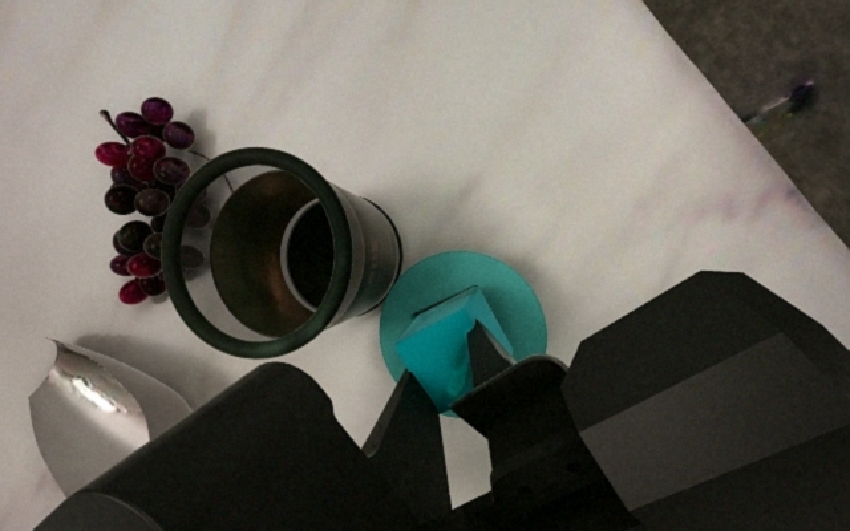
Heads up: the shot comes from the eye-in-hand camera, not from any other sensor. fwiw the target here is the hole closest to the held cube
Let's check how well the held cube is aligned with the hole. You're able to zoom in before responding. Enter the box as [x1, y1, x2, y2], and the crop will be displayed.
[370, 240, 560, 430]
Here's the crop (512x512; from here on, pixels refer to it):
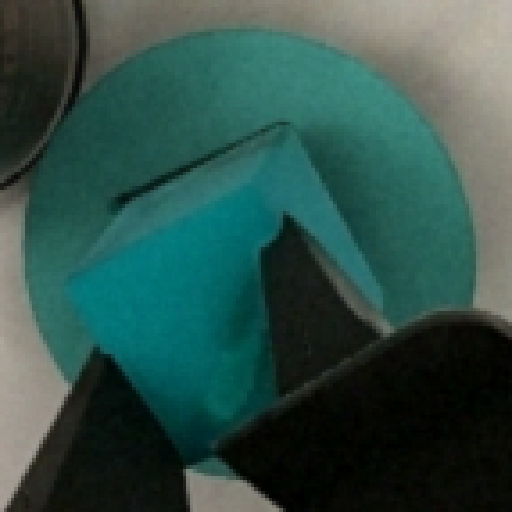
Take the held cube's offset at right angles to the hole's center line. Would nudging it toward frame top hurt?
Yes
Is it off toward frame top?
Yes
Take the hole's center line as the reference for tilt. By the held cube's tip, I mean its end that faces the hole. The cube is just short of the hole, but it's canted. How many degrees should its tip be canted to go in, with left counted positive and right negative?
+7°
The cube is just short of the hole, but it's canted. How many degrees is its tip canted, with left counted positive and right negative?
-7°
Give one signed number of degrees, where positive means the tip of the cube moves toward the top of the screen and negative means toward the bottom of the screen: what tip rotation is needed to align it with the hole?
-8
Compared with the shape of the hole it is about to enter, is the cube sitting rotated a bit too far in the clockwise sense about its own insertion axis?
No
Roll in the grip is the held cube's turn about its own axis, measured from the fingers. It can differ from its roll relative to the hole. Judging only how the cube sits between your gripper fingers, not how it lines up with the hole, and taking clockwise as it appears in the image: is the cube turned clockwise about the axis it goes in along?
Yes
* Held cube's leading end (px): (251, 249)
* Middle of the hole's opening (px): (239, 255)
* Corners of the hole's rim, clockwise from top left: (106, 202), (288, 117), (380, 310), (192, 388)
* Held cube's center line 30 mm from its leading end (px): (215, 307)
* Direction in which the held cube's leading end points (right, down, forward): [0.30, -0.15, 0.94]
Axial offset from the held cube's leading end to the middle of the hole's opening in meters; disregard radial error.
Unclear when looking along the axis: about 0.0000 to 0.0170 m. A look from the side would settle it.
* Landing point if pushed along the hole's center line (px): (255, 241)
